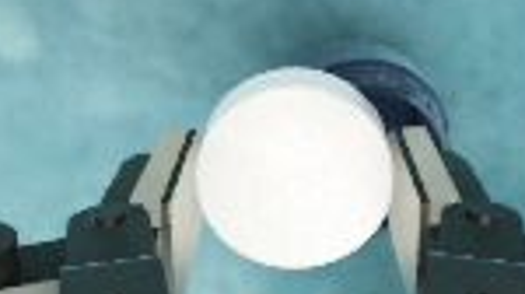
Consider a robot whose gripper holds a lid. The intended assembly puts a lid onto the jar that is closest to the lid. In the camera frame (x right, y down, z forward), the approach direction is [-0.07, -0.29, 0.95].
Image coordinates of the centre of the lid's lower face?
[295, 157]

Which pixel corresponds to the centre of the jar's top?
[370, 163]

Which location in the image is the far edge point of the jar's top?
[391, 234]

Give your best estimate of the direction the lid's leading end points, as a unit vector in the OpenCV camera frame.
[0.00, -0.31, 0.95]

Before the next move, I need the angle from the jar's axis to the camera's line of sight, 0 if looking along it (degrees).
25 degrees

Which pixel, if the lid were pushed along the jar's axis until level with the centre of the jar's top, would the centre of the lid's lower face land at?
[294, 153]

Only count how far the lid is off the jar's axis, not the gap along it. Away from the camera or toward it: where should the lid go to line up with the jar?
Away from it

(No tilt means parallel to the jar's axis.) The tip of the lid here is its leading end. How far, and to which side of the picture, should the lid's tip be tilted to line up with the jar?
4° to the left
